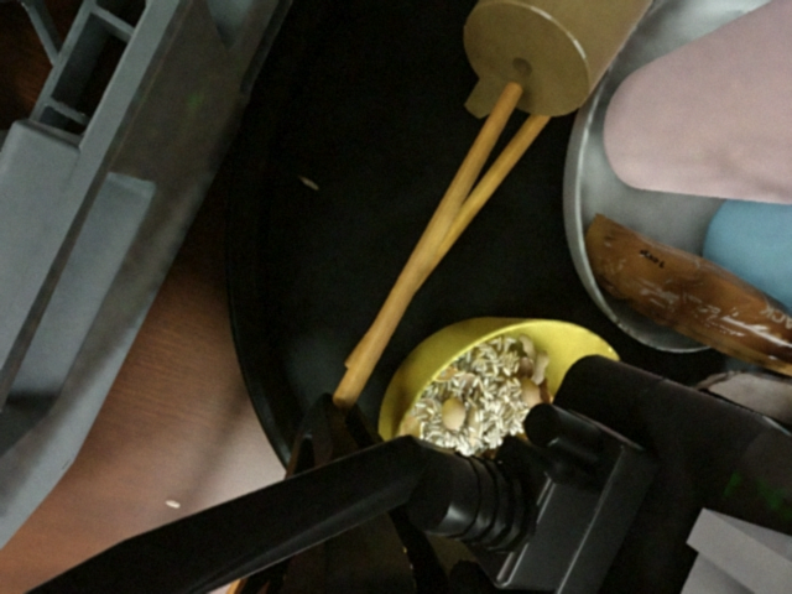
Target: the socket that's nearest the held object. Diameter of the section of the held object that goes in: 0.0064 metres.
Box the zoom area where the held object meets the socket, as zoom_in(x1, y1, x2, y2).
zoom_in(460, 10, 590, 140)
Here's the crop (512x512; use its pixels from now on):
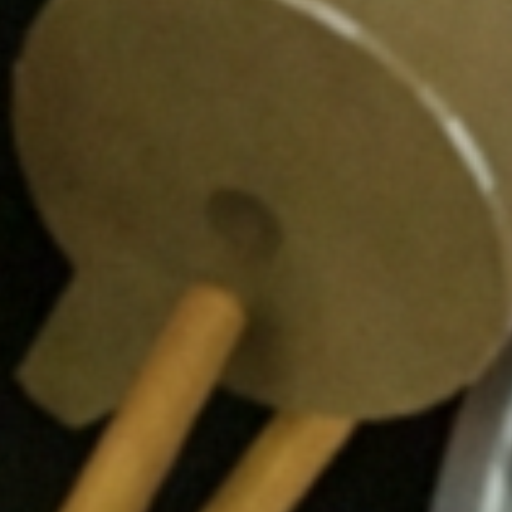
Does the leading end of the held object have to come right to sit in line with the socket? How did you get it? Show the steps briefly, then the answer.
Leading end at (220, 298), socket at (244, 223)
Gap along the axis ≈ 6.7 mm
Pushed straight in, it lands at (265, 231)
Its miss has a component of 21.9 px right
Scale that way ≈ 12.16 px/mm
Offset = 21.9 / 12.16 = 1.8 mm
=> No
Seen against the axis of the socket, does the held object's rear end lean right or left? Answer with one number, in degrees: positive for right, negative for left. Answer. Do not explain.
6
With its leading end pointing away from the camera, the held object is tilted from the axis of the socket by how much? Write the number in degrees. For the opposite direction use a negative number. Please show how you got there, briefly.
Leading end at (220, 298)
10 mm back along its center line: (158, 410)
If it were straight, that would be at (151, 399)
The difference has a component of 6.1 px farther from the camera
At about 6.33 px/mm, that's 6.1 / 6.33 = 1.0 mm
Its rear end leans asin(1.0 / 10) = 6° that way, so its leading end points closer to the camera
=> -6
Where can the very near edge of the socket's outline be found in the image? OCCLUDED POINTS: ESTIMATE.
(260, 199)
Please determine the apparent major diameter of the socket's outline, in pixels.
89
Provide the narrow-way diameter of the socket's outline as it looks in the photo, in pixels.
57
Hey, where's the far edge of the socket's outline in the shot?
(228, 247)
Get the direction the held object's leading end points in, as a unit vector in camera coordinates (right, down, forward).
[0.48, -0.87, -0.10]
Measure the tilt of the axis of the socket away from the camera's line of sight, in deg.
57
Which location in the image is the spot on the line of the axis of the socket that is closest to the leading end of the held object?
(198, 291)
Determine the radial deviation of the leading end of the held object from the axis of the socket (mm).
2.0
